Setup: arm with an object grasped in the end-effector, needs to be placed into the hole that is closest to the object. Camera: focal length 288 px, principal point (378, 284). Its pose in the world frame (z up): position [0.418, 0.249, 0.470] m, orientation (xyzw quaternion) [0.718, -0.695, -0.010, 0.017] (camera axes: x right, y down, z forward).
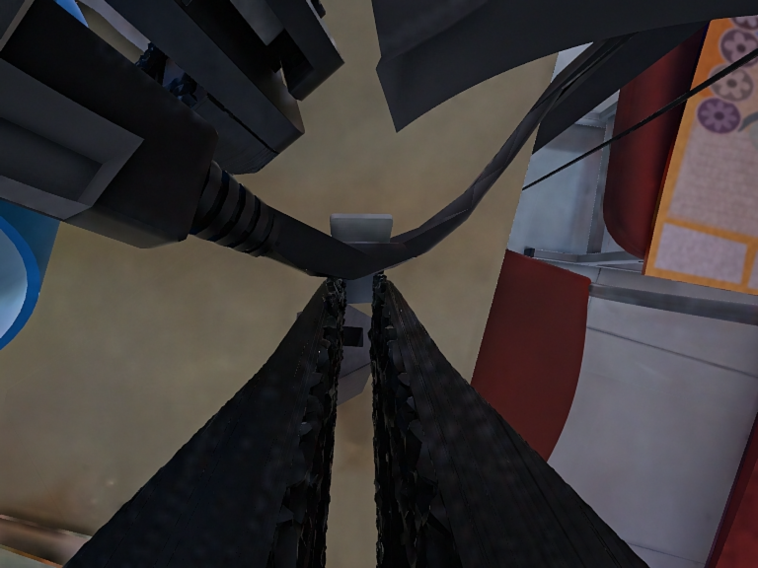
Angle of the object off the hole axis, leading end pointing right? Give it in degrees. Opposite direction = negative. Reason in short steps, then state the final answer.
Leading end at (357, 301)
30 mm back along its center line: (362, 220)
If it were straight, that would be at (379, 213)
The difference has a component of 15.2 px left
At about 5.0 px/mm, that's 15.2 / 5.0 = 3.0 mm
Its tail end leans asin(3.0 / 30) = 6° that way, so its leading end points right
Answer: 6

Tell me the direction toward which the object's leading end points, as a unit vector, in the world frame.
[-0.62, 0.07, -0.78]

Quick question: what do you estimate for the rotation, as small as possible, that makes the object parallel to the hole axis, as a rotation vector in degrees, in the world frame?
[5, 5, -4]

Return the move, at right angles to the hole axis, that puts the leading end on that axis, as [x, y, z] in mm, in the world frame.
[0.2, 4.1, 0.9]

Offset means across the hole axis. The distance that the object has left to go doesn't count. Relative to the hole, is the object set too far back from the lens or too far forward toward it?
Too far back from the lens, 0.8 mm.

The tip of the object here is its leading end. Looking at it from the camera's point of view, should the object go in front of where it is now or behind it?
front

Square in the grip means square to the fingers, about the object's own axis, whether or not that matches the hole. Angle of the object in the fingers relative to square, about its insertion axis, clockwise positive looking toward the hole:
-5°

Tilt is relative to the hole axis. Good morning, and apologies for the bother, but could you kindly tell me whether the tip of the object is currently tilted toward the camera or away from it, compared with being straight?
Away

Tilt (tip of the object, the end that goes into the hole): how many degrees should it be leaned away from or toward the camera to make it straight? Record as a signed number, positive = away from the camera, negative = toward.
-6°

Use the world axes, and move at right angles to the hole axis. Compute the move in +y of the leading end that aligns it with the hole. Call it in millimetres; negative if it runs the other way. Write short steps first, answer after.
Move right ≈ -4.1 mm, along [-0.19, -0.98, -0.07]
Move away from the camera ≈ -0.8 mm, along [0.71, -0.09, -0.70]
y: -4.1 × -0.98 + -0.8 × -0.09 = 4.1 mm
Answer: 4.1

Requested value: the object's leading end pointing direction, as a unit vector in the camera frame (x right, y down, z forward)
[-0.10, 0.58, 0.81]

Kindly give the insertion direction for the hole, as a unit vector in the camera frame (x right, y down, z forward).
[-0.21, 0.64, 0.74]

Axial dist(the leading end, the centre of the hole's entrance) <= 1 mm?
No

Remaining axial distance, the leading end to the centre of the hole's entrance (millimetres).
18.6 mm

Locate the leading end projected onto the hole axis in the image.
(342, 300)

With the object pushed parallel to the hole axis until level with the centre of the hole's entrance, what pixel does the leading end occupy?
(348, 335)
